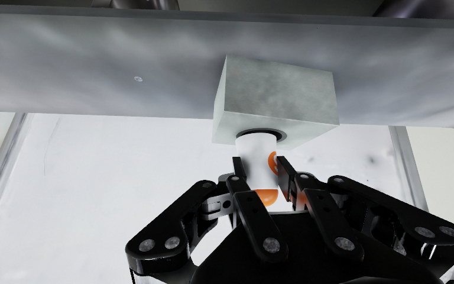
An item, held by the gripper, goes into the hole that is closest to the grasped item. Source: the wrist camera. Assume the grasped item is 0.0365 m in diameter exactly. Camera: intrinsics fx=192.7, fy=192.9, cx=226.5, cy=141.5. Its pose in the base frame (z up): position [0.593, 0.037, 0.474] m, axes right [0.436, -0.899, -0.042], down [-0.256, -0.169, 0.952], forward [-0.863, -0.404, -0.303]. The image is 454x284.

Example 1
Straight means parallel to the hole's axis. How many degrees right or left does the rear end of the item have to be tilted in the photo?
4° left.
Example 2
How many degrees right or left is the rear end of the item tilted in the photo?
4° right.
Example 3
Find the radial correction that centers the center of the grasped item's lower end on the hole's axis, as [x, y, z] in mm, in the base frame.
[0.4, -5.8, 0.0]
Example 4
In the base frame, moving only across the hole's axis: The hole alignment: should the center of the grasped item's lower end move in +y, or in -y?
-y
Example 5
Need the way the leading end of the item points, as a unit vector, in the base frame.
[-0.05, 0.06, -1.00]
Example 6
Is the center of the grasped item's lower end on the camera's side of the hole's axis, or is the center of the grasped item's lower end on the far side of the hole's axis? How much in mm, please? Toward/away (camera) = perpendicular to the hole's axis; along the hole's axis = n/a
Can't tell exactly from this view: somewhere between 9 mm to the camera's side and 3 mm to the far side. A closer look or another angle would help.
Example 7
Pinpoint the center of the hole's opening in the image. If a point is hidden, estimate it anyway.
(261, 137)
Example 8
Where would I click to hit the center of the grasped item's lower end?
(255, 140)
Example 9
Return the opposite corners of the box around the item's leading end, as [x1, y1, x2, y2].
[235, 132, 276, 146]
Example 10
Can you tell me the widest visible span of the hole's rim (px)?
42
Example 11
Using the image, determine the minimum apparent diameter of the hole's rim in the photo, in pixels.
13
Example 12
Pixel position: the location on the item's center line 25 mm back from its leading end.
(257, 167)
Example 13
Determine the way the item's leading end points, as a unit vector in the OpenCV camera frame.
[-0.03, -0.95, 0.32]
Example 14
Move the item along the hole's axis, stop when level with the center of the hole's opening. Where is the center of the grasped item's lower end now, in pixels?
(255, 136)
